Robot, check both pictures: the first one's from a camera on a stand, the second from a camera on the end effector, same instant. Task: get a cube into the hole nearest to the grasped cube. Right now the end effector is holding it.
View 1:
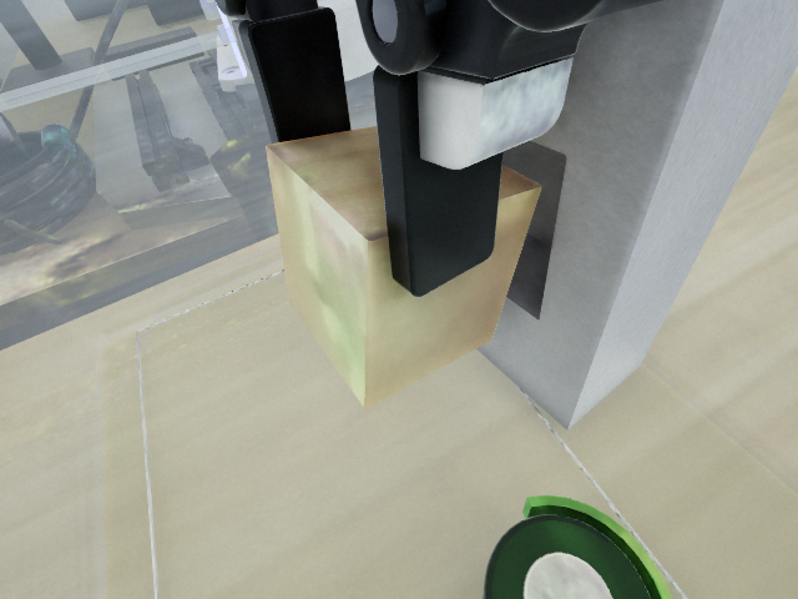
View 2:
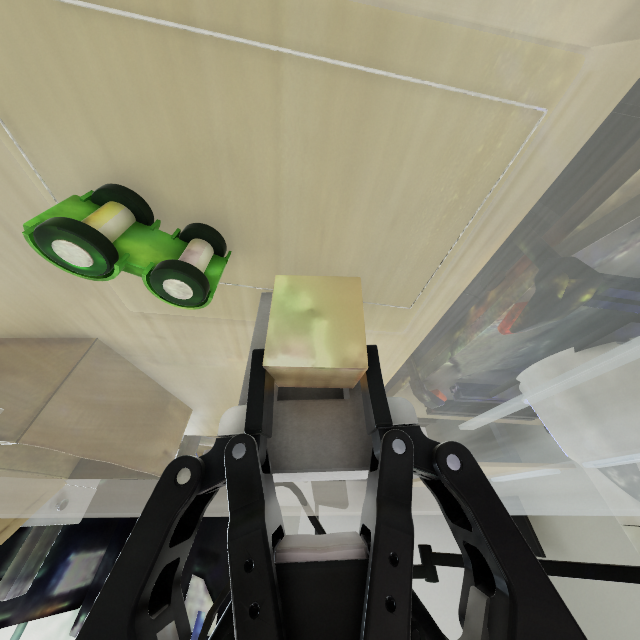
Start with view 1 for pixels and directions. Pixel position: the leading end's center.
[456, 232]
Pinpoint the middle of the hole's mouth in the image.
[482, 213]
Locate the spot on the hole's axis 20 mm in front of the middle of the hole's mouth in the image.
[427, 245]
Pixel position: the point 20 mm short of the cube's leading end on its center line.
[402, 251]
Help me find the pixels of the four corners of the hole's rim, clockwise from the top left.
[421, 97], [567, 155], [539, 320], [436, 244]
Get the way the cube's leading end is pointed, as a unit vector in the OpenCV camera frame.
[0.82, -0.34, 0.46]
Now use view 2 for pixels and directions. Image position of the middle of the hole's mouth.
[309, 361]
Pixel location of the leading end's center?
[316, 348]
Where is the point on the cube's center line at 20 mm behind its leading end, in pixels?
[316, 337]
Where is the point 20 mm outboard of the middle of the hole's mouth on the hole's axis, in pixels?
[309, 344]
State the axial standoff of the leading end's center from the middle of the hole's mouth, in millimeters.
6.0
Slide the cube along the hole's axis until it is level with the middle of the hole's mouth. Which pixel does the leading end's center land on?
[316, 353]
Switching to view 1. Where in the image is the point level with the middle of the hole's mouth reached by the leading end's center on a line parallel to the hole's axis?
[471, 223]
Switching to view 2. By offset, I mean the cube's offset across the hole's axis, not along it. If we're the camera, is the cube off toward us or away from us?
away from us
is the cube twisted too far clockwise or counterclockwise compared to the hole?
clockwise
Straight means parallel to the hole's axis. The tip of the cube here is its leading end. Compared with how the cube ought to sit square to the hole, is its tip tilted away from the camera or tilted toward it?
Away from the camera
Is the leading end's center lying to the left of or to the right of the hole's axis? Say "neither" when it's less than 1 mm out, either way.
right
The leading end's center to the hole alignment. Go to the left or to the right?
left
